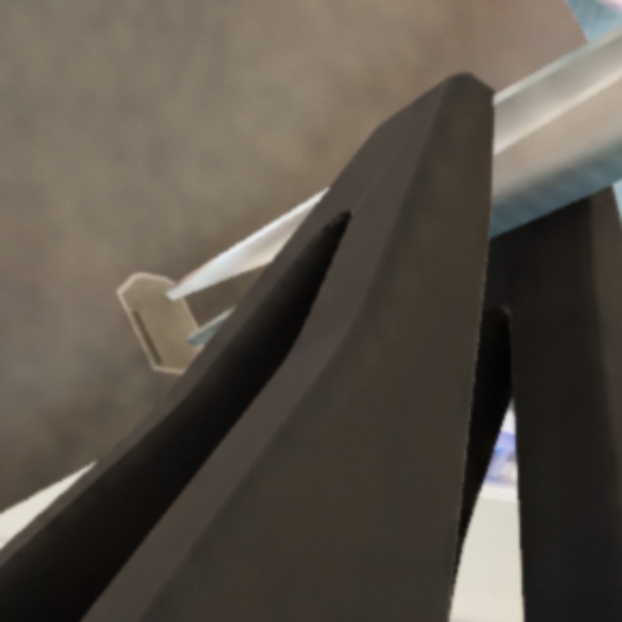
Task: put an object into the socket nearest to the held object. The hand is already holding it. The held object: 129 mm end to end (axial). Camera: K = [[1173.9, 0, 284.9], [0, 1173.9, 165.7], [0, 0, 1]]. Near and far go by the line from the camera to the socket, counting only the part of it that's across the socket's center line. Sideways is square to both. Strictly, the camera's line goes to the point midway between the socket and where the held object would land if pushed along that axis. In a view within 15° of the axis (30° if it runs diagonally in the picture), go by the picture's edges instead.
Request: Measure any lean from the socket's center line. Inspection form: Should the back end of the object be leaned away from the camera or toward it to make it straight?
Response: The back end should be leaned 3° away from the camera.
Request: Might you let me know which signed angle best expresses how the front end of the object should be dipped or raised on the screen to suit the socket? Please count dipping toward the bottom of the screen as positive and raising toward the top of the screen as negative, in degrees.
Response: +2°
